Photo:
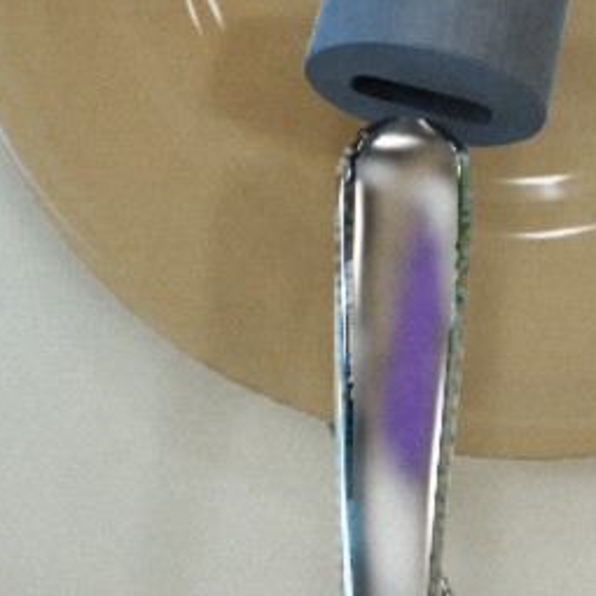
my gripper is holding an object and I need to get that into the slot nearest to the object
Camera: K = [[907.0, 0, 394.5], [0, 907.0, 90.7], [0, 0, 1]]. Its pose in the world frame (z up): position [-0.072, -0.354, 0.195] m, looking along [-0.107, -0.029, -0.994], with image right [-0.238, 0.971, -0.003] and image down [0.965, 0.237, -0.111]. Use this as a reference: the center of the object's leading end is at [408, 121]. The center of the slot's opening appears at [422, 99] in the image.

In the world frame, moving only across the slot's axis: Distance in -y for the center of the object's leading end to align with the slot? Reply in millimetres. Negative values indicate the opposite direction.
-1.2
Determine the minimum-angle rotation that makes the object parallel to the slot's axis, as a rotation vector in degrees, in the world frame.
[3, -3, -11]
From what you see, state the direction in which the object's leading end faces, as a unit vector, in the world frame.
[-0.96, -0.19, -0.20]
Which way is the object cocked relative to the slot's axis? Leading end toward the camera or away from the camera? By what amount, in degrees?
Toward, 3°
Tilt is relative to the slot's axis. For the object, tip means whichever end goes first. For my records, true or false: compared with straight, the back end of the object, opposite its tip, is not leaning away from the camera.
False
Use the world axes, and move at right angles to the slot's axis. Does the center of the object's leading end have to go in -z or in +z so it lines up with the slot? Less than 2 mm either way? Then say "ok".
-z
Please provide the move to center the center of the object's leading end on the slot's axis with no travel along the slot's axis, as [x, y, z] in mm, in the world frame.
[1.5, 1.2, -5.7]
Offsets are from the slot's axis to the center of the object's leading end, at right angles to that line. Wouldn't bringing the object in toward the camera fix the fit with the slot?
No
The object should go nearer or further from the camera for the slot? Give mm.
Further, 5.9 mm.
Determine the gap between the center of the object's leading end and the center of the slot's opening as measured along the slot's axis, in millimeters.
6.0 mm
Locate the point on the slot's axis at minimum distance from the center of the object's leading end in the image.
[413, 136]
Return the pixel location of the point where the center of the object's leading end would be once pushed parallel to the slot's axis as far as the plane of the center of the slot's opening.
[417, 83]
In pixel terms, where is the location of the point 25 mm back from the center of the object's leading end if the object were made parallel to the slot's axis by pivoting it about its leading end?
[365, 294]
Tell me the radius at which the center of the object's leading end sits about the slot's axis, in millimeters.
6.0 mm
